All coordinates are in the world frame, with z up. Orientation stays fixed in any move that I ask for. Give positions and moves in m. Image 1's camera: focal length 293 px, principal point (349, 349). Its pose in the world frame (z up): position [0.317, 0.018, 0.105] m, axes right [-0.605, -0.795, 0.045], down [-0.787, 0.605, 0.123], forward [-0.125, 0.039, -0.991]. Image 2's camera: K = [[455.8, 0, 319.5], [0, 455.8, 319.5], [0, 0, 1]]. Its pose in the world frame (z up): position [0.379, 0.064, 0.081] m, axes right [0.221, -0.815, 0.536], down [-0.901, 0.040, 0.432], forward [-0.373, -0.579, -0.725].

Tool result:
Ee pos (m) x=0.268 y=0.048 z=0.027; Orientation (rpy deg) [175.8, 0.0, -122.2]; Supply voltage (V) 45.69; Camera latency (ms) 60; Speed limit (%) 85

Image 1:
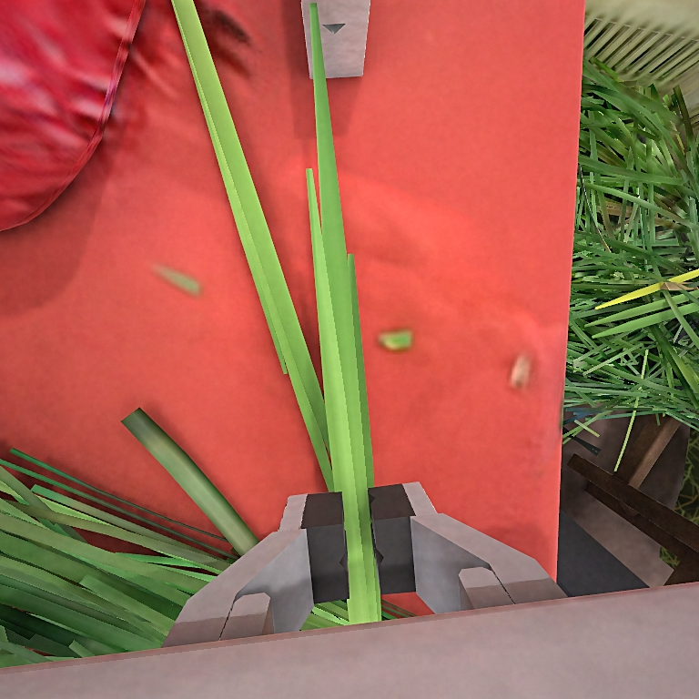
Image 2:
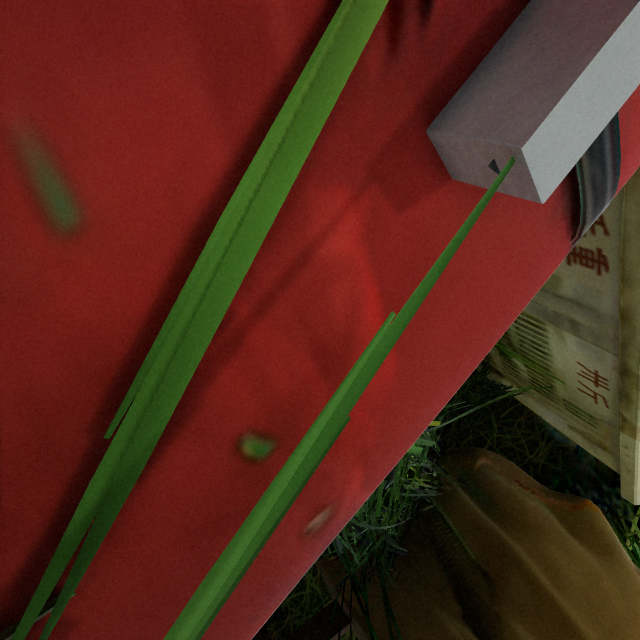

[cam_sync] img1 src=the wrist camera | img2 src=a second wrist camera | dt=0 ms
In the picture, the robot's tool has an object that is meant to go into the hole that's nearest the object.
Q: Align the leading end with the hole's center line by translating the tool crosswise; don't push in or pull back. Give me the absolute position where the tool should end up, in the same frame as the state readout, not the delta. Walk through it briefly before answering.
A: Now at x=0.268 y=0.048 z=0.027
Move by x=-0.003 y=-0.005 z=-0.008
x: 0.268 - 0.003 = 0.265
y: 0.048 - 0.005 = 0.043
z: 0.027 - 0.008 = 0.019
Answer: x=0.265 y=0.043 z=0.019

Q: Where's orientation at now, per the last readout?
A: [175.8, 0.0, -122.2]
